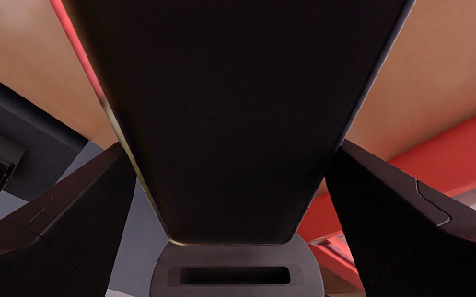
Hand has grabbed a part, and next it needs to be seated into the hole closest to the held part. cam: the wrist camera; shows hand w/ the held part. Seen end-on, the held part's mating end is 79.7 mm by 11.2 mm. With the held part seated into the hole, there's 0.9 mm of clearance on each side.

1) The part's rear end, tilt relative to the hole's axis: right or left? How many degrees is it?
Right, 4.1°
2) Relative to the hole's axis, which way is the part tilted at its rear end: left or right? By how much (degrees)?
Right, 4.1°
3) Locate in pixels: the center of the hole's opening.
(233, 275)
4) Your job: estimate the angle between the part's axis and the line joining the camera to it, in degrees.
23.9°
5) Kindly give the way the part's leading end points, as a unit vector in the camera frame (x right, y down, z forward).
[0.02, 0.61, 0.79]
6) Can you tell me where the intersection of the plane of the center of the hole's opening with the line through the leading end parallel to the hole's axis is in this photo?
(233, 260)
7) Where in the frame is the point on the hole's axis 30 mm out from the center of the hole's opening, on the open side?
(229, 256)
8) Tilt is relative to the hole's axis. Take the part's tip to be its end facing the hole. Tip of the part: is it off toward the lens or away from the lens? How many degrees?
Away from the lens, 7.3°
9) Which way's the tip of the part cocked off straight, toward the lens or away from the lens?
Away
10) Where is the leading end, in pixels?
(229, 239)
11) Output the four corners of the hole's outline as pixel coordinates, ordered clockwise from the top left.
(181, 267), (288, 266), (291, 283), (178, 284)
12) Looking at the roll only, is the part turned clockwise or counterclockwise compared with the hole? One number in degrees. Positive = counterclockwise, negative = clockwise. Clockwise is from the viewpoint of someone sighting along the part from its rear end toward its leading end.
+1.4
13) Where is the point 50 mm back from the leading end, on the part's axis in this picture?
(230, 198)
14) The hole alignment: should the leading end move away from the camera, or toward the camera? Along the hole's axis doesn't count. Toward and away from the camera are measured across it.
Toward
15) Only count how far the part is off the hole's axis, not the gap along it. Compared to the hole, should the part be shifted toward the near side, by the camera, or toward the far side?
Toward the near side, 11.4 mm.
